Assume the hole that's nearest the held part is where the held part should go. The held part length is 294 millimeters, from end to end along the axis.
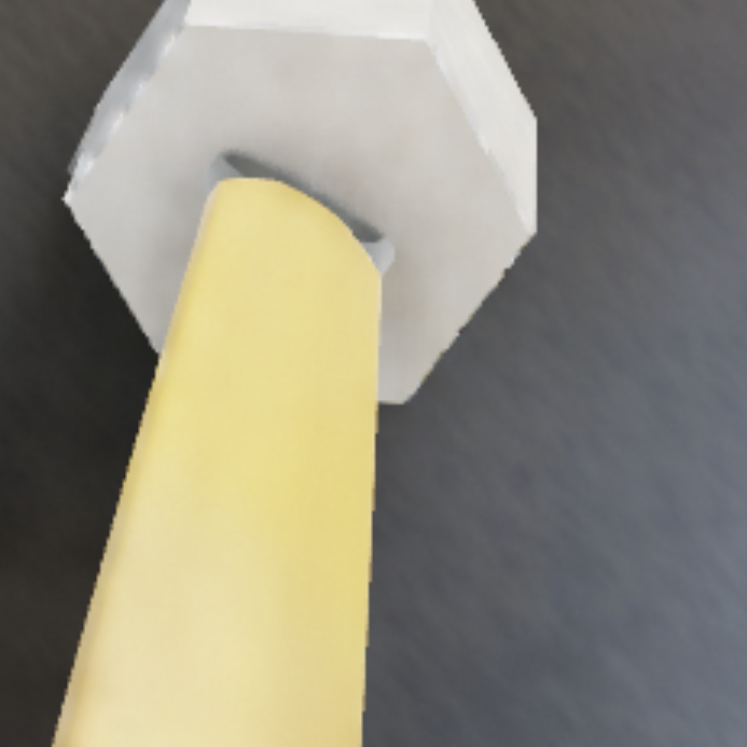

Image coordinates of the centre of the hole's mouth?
(298, 219)
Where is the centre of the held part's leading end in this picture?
(297, 221)
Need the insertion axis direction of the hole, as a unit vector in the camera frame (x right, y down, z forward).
[0.07, -0.42, 0.90]
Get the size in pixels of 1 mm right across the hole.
9.5
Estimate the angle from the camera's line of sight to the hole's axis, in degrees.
25.9 degrees
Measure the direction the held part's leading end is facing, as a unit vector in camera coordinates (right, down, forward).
[0.06, -0.37, 0.93]
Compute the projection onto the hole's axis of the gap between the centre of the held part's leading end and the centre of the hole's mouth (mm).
4 mm
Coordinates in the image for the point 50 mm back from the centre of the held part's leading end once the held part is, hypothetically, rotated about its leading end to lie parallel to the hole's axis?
(249, 467)
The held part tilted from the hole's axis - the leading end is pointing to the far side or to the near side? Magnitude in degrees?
Far side, 3.3 degrees
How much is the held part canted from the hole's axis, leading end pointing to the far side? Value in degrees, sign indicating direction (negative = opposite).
3.3
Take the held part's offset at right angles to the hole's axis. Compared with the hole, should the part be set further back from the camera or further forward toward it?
Further back
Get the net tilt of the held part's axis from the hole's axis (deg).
3.3 degrees
